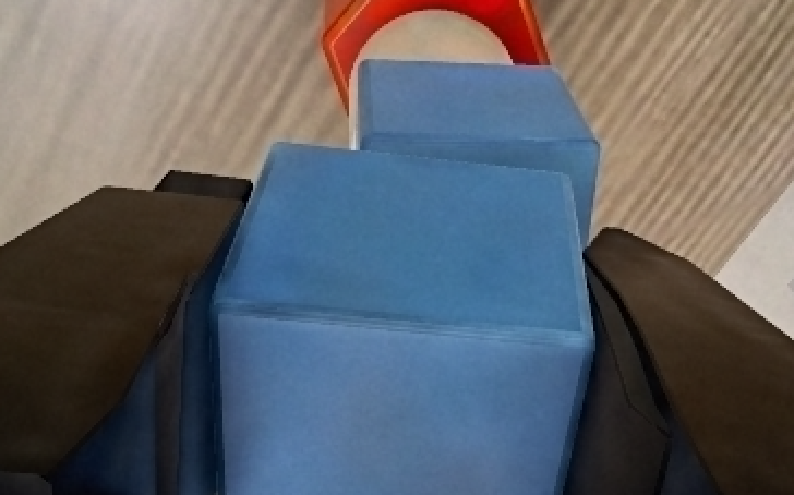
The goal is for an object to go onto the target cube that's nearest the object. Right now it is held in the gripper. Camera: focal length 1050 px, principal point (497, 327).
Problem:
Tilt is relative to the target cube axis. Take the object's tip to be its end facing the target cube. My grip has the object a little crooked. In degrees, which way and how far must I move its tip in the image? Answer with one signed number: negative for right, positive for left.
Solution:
6.9°
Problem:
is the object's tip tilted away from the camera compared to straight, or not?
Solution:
no
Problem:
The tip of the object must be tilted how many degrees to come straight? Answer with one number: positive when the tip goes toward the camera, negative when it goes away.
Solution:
-2.7°
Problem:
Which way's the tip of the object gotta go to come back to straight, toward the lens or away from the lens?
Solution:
Away
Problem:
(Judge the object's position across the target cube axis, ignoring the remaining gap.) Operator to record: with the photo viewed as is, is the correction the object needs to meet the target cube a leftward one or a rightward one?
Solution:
Rightward
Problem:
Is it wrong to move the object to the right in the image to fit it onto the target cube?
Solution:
No
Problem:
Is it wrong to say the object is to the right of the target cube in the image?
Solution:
Yes
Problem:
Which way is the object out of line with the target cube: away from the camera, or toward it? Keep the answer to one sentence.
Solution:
It is out of line toward the camera.
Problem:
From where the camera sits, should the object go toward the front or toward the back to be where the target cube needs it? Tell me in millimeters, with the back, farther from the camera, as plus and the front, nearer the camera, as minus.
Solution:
+5.8 mm
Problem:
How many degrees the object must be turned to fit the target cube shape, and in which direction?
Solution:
2.5° counterclockwise
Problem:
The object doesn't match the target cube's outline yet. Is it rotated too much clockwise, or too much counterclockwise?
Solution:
It's rotated too much clockwise.
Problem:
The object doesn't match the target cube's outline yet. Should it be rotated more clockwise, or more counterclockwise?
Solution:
It should be rotated more counterclockwise.
